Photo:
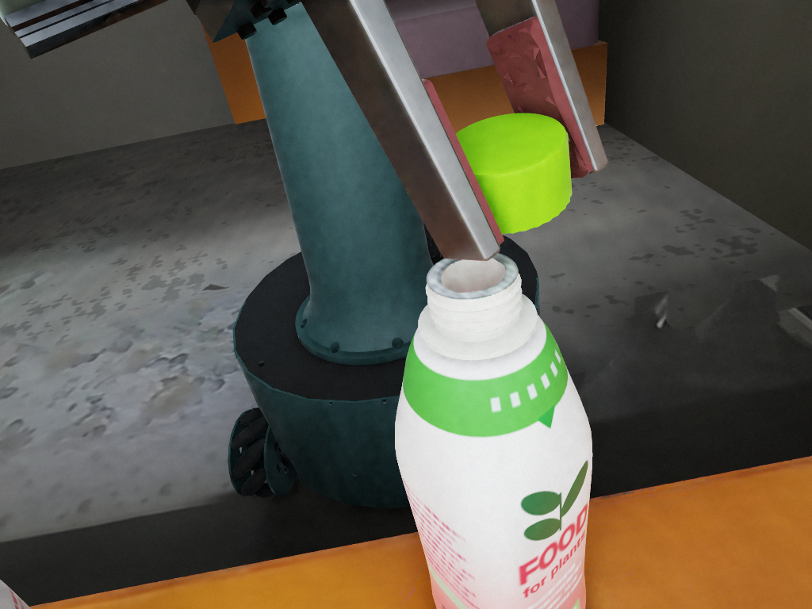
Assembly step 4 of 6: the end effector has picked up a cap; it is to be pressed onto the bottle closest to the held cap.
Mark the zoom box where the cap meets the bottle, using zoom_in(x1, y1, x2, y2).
zoom_in(380, 70, 670, 360)
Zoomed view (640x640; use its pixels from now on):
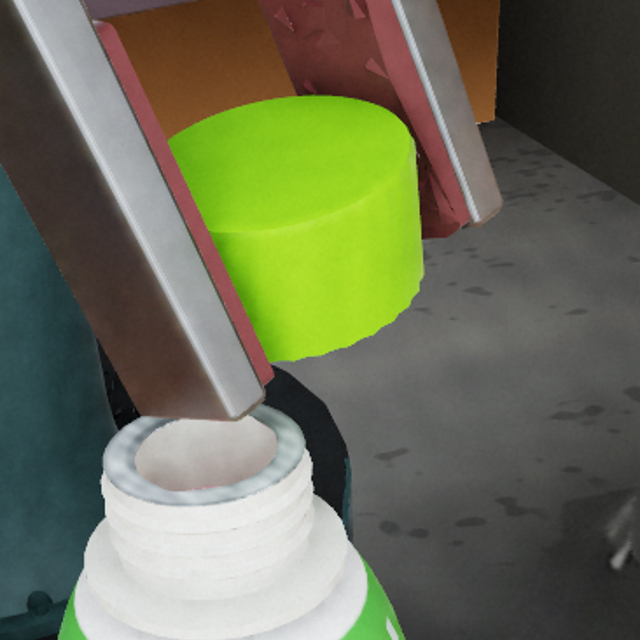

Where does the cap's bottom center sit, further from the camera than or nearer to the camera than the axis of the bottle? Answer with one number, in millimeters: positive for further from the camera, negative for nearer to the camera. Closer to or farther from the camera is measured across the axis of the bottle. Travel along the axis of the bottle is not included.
+7

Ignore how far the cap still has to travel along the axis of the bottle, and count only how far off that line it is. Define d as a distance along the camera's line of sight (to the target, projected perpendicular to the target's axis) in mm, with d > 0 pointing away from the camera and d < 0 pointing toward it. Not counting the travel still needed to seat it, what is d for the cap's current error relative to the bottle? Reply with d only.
7

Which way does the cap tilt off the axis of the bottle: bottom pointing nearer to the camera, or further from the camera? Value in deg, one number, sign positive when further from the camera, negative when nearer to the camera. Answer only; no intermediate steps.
+9

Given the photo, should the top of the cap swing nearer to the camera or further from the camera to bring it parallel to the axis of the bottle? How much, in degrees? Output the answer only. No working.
9° further

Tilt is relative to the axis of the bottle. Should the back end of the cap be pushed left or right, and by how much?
Right, 4°

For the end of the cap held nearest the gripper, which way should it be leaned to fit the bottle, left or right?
right

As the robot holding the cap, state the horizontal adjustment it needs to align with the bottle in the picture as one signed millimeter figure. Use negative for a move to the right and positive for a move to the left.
+12 mm
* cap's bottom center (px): x=285, y=282
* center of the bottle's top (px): x=202, y=448
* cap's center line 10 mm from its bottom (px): x=276, y=207
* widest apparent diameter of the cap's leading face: 271 px
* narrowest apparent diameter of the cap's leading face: 145 px
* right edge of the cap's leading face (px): x=422, y=258
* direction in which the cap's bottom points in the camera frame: [0.24, 0.71, 0.66]
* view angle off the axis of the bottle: 59°
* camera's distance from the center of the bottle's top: 14.7 cm
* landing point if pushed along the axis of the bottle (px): x=293, y=413
